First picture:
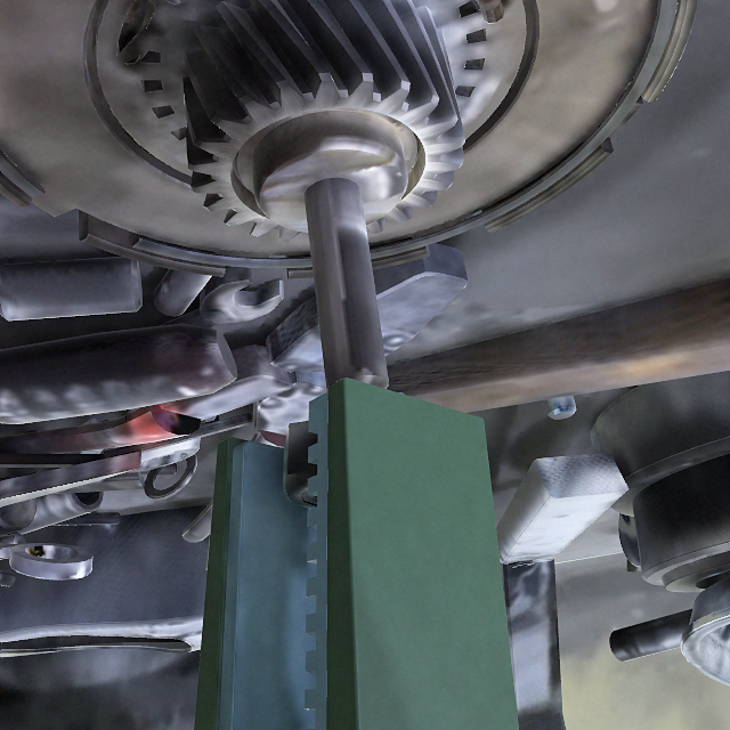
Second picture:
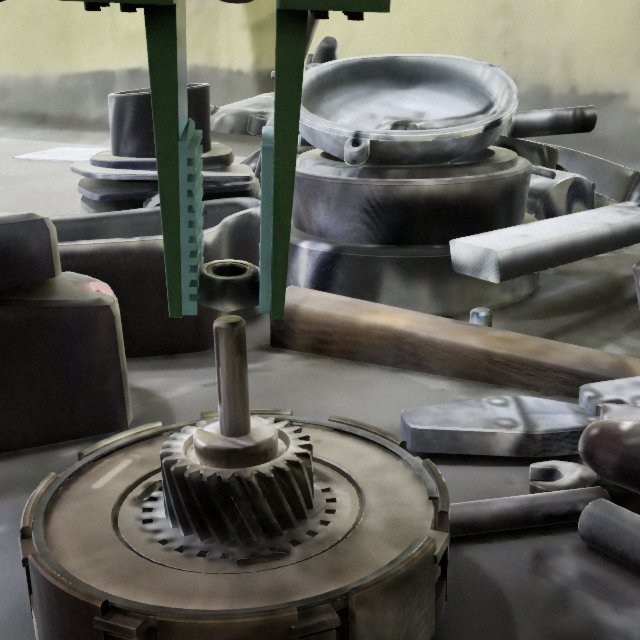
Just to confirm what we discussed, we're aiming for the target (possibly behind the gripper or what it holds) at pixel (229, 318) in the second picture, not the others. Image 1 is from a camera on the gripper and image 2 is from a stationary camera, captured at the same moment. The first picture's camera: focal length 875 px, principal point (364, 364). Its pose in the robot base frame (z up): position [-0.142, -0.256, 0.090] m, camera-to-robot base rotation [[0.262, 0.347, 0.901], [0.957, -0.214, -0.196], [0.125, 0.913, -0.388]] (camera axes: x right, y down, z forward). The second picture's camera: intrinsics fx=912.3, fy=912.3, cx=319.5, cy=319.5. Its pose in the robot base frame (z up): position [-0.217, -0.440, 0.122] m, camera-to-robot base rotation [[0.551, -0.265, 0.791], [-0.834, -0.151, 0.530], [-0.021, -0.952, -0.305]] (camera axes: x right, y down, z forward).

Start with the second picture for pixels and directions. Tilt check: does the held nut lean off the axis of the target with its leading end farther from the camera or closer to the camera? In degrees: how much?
7° farther
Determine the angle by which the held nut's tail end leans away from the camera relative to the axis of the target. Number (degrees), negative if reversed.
-7
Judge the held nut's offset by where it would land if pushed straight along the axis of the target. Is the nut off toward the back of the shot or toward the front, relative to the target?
Toward the front
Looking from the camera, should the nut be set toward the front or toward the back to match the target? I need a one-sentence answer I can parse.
It should be set toward the back.
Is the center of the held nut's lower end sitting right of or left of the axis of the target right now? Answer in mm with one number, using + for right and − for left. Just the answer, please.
0.1
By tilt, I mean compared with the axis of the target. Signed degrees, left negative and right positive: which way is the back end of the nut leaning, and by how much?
+3°
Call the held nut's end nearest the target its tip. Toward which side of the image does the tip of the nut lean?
Left
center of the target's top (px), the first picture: (358, 394)
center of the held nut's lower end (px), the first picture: (346, 438)
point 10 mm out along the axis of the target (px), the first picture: (367, 460)
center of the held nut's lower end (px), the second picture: (228, 298)
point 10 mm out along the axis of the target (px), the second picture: (227, 284)
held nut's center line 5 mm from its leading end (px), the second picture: (228, 281)
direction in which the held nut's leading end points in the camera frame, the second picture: [-0.04, 0.91, 0.41]
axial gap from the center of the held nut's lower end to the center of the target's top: 6.9 mm
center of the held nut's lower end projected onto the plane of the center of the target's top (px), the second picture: (230, 321)
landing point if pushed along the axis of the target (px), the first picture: (341, 392)
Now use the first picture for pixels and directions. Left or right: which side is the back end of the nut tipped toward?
Left
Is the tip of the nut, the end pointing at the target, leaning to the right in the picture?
Yes
